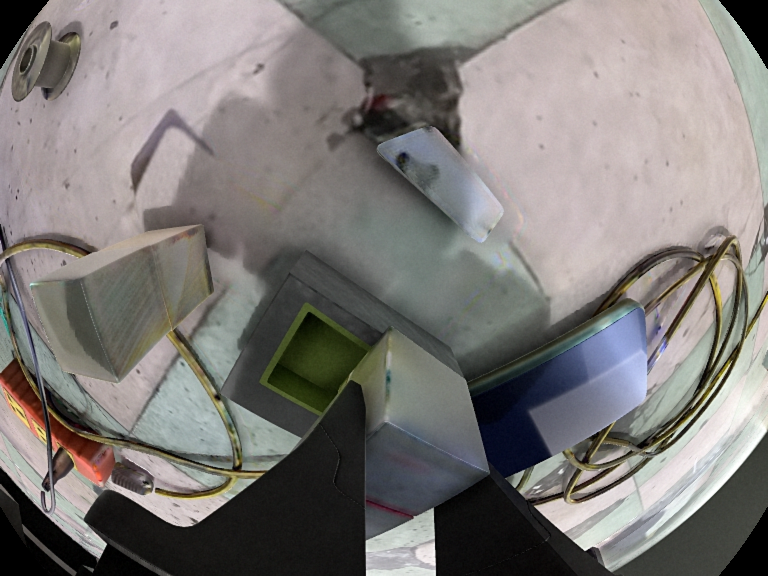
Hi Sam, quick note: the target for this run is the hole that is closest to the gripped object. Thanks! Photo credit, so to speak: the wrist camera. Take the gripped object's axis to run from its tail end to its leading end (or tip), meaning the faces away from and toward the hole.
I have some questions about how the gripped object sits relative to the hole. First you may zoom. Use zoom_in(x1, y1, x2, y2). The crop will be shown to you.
zoom_in(250, 180, 640, 570)
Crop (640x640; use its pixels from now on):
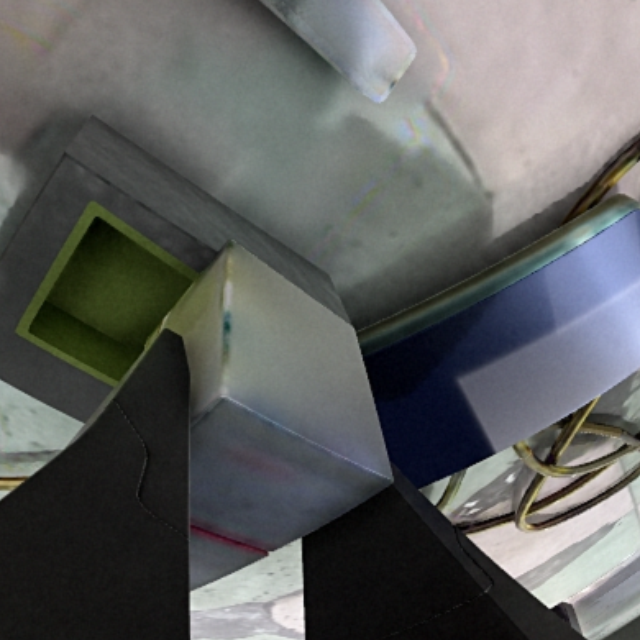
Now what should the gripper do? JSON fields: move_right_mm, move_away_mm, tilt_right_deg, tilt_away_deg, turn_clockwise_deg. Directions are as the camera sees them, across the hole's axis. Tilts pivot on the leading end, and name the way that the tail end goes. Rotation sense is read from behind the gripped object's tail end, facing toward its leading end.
{"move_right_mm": -27.6, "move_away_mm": 2.3, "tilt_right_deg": 6, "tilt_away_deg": -1, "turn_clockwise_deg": 0}
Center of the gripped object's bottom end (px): (250,333)
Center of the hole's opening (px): (132,322)
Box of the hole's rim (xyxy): [19, 216, 252, 402]
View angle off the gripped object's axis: 41 deg
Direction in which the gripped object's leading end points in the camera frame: [0.04, -0.38, 0.92]
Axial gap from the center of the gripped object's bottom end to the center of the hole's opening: 7.4 mm
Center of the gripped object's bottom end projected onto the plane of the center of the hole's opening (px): (247,314)
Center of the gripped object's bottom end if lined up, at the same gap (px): (129,341)
